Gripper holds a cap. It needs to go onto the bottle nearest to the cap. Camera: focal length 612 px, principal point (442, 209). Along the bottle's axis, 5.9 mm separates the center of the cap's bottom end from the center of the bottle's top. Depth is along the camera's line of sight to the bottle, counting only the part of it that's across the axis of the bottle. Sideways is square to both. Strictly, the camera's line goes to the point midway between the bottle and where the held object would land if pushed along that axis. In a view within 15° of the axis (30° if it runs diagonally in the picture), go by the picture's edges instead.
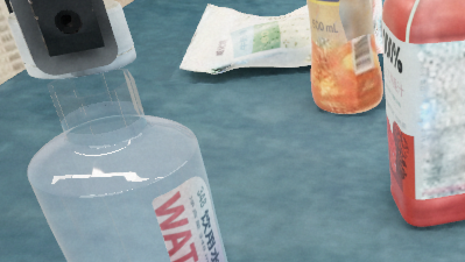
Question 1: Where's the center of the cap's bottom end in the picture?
(84, 64)
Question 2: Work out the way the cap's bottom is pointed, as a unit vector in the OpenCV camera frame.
[0.04, 0.87, 0.49]
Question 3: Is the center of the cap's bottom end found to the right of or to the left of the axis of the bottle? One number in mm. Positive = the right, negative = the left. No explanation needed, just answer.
-0.2
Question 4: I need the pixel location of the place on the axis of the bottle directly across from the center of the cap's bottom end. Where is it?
(85, 64)
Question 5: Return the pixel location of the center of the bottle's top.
(90, 81)
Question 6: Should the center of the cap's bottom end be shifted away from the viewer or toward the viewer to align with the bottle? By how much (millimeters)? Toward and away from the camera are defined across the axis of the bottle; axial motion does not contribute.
0.3 mm toward
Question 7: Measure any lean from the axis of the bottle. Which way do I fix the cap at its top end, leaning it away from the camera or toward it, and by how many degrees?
Toward the camera, 7°
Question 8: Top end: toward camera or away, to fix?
toward
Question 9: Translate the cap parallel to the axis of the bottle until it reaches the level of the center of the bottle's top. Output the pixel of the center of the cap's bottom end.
(89, 81)
